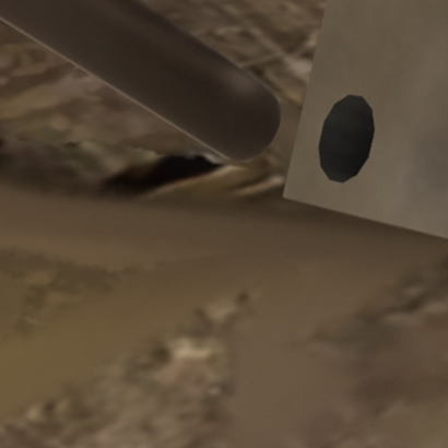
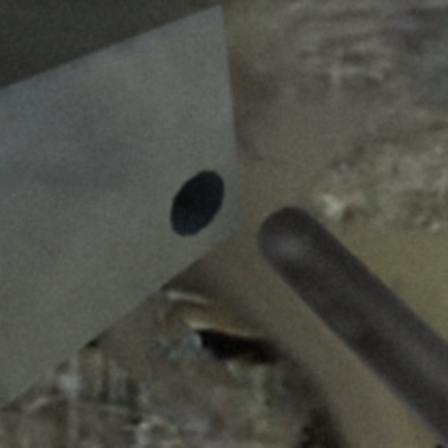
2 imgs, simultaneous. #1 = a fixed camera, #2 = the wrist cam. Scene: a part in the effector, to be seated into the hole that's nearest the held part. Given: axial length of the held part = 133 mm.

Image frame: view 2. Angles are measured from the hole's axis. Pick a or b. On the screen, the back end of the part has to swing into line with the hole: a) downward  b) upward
b

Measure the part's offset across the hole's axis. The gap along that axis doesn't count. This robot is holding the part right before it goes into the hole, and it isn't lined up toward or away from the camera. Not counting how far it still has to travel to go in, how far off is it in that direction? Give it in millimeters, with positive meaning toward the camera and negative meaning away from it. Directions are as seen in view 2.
-0.7 mm

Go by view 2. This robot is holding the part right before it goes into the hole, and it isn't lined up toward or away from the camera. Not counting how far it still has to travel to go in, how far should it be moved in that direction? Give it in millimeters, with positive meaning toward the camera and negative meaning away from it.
+0.7 mm

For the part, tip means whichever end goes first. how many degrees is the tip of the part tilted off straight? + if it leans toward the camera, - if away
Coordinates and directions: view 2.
-6°

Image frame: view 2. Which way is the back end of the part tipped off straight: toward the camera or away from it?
The back end is tipped toward the camera.

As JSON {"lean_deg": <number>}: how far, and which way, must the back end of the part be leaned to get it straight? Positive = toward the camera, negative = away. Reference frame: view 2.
{"lean_deg": -6}

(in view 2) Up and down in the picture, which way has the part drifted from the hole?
Up
